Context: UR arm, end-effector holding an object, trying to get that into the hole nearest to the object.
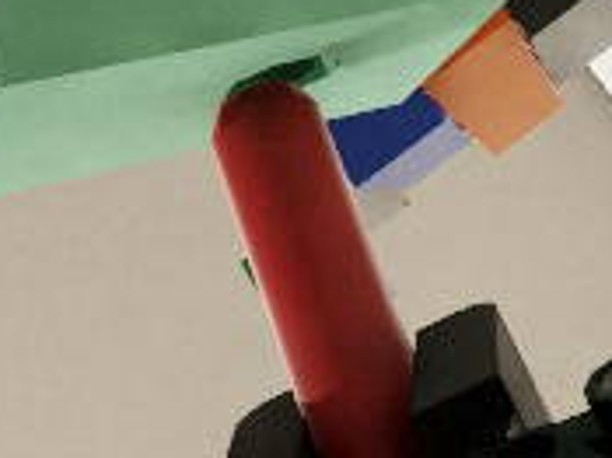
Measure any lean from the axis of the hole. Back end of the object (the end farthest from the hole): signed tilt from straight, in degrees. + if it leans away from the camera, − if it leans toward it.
-4°
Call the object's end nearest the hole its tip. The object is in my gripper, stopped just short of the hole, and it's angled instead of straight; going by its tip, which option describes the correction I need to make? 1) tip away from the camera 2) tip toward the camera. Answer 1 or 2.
2
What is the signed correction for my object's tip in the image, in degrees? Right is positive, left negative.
4°
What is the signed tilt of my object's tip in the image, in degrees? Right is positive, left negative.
-4°
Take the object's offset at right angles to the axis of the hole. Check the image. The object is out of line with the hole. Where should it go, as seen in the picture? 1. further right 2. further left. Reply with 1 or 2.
1
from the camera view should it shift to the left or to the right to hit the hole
to the right
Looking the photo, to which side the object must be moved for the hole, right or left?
Right
